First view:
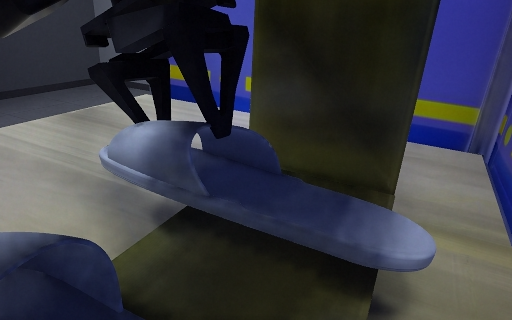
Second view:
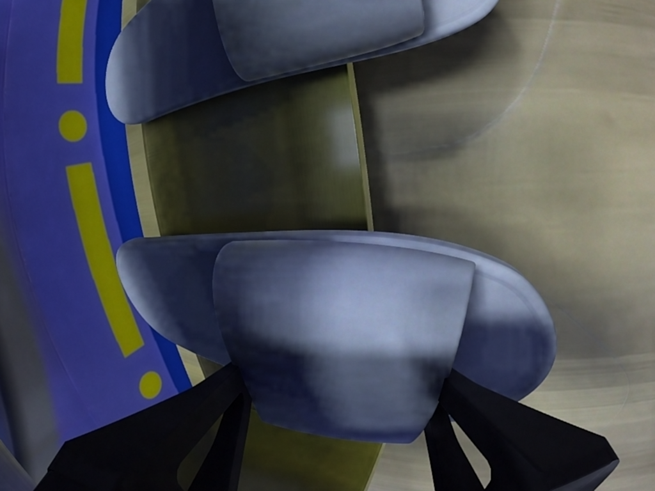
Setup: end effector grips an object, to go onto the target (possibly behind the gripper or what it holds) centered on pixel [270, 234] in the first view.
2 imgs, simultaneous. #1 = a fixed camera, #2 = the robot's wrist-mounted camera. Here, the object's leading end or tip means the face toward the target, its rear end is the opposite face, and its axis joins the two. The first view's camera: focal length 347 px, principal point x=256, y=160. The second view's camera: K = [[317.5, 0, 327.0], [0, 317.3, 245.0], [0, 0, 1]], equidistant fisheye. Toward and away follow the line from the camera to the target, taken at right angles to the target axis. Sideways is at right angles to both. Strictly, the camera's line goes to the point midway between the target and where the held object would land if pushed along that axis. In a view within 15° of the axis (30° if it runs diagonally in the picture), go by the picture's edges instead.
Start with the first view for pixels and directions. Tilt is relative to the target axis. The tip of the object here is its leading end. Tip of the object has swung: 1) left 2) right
1
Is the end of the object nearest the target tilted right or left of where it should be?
left
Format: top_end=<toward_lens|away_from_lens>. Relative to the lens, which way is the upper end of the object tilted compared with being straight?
top_end=away_from_lens
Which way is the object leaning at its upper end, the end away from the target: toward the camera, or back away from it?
Back away from it
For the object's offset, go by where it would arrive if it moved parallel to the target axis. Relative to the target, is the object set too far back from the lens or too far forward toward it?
Too far back from the lens, 20.2 mm.
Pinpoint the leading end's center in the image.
x=244, y=196
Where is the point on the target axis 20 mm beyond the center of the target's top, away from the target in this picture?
x=272, y=210
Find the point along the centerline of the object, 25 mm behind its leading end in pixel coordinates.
x=250, y=164
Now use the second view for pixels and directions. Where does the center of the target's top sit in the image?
x=249, y=283
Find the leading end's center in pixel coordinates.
x=273, y=317
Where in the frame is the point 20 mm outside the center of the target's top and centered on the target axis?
x=228, y=297
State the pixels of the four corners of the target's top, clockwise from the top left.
x=141, y=126, x=345, y=53, x=384, y=439, x=212, y=396
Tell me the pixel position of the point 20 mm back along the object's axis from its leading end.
x=252, y=343
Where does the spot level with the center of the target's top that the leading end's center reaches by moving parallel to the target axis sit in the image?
x=290, y=302
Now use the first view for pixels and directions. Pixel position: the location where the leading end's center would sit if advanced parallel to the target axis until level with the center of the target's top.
x=243, y=217
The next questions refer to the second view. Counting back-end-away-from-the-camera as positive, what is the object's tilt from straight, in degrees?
8 degrees
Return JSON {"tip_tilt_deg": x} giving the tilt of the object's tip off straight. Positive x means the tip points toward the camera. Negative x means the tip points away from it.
{"tip_tilt_deg": 8}
